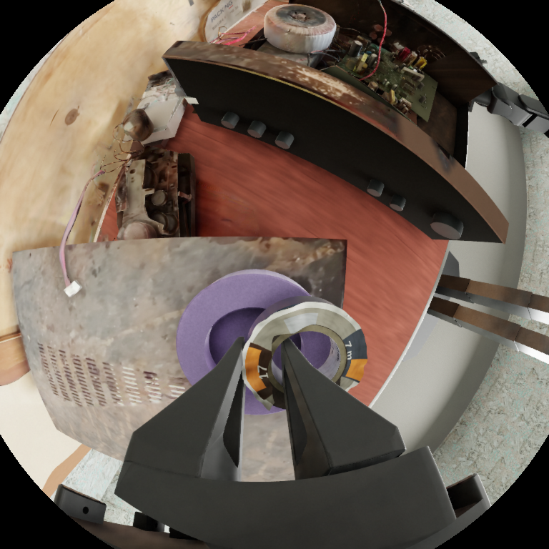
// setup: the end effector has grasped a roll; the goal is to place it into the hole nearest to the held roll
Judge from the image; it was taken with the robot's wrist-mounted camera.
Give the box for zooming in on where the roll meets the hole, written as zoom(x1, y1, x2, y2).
zoom(140, 140, 470, 470)
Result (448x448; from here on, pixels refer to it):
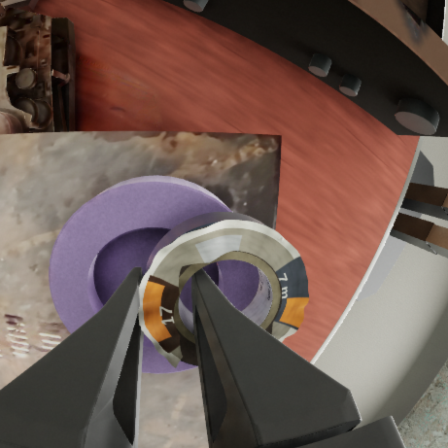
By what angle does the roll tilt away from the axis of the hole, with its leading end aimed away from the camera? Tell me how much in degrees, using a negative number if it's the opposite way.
1
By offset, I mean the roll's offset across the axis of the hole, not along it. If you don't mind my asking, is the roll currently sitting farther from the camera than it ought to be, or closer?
closer
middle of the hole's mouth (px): (154, 293)
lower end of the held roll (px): (219, 284)
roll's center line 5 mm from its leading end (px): (221, 289)
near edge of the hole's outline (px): (144, 227)
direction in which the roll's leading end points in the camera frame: [-0.04, -0.09, 1.00]
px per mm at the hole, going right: 2.2
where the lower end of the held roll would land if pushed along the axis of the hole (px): (214, 272)
